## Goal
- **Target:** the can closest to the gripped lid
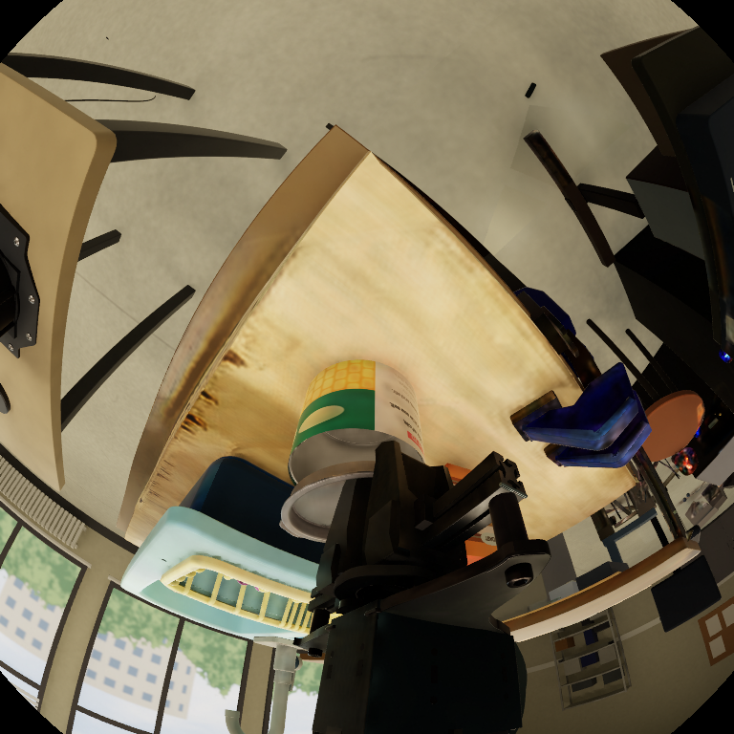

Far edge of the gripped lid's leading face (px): (352,524)
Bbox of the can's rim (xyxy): [291, 427, 422, 508]
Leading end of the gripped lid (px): (354,497)
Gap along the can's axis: 13 mm
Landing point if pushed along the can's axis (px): (355,475)
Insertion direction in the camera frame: [0.02, -0.56, 0.83]
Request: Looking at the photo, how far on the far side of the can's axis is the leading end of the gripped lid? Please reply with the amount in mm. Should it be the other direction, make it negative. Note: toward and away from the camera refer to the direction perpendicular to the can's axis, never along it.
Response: 1
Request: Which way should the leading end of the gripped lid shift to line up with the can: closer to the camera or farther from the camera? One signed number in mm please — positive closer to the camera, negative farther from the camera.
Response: 1
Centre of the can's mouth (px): (356,474)
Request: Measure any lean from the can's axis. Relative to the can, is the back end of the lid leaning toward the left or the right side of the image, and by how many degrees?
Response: Toward the right side, 11 degrees
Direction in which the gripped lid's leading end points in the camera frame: [-0.17, -0.60, 0.78]
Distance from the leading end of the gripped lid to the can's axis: 1 mm
